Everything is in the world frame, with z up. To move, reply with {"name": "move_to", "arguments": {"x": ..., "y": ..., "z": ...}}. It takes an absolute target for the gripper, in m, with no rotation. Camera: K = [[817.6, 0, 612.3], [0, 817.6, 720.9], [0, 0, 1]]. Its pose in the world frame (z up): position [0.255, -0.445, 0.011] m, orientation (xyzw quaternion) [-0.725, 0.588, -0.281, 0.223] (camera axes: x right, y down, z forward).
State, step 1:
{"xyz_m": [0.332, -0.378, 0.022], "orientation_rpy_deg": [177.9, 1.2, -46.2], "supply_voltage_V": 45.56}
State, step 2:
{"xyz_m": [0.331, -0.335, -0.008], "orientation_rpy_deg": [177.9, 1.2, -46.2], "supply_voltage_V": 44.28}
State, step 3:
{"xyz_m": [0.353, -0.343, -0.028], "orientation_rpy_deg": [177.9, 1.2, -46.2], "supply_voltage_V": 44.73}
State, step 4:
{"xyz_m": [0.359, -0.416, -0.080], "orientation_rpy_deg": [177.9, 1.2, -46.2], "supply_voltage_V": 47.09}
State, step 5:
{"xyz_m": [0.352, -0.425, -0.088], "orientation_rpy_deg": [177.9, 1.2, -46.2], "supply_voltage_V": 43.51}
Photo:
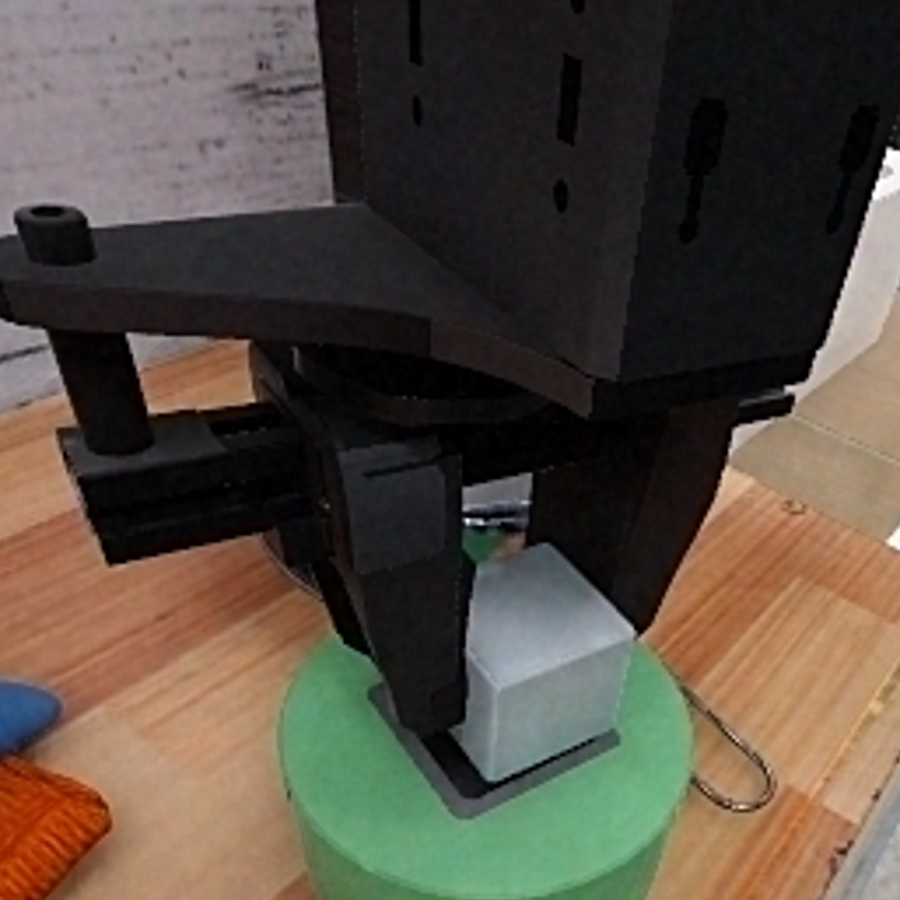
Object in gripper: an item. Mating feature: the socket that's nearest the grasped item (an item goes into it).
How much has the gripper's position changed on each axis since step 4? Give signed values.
[-0.007, -0.009, -0.008]
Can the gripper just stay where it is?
{"name": "move_to", "arguments": {"x": 0.352, "y": -0.425, "z": -0.088}}
